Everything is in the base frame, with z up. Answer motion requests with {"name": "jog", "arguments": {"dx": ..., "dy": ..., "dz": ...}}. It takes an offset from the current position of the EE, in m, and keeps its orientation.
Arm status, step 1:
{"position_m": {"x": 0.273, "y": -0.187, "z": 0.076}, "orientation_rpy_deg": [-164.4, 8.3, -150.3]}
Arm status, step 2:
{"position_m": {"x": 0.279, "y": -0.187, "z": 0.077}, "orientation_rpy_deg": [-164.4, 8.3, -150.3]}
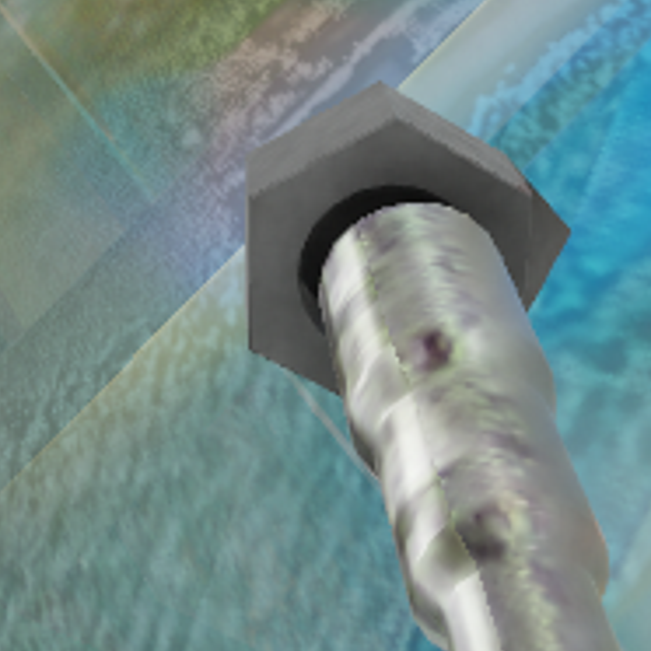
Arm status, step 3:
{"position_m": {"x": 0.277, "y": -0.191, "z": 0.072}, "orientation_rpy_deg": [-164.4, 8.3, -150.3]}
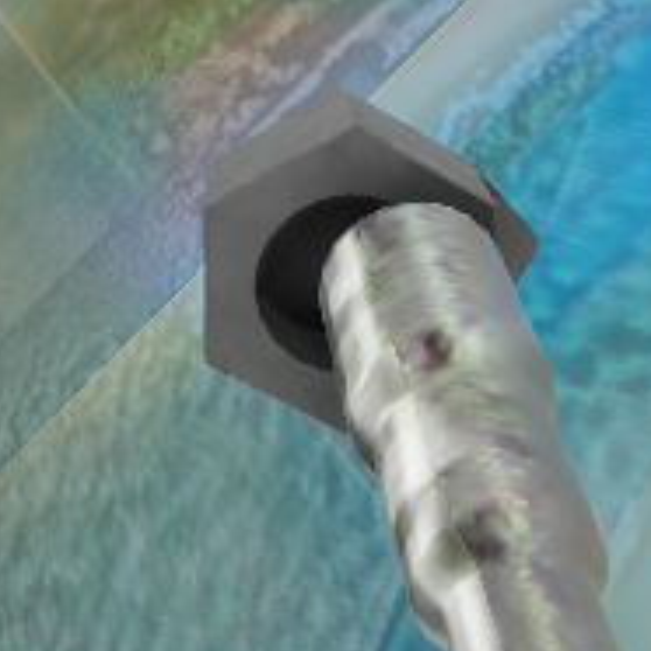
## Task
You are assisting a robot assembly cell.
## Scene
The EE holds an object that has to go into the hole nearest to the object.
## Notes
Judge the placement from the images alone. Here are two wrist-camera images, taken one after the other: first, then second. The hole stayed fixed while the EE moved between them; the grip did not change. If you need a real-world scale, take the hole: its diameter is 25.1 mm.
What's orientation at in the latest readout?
[-164.4, 8.3, -150.3]

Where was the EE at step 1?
{"x": 0.273, "y": -0.187, "z": 0.076}
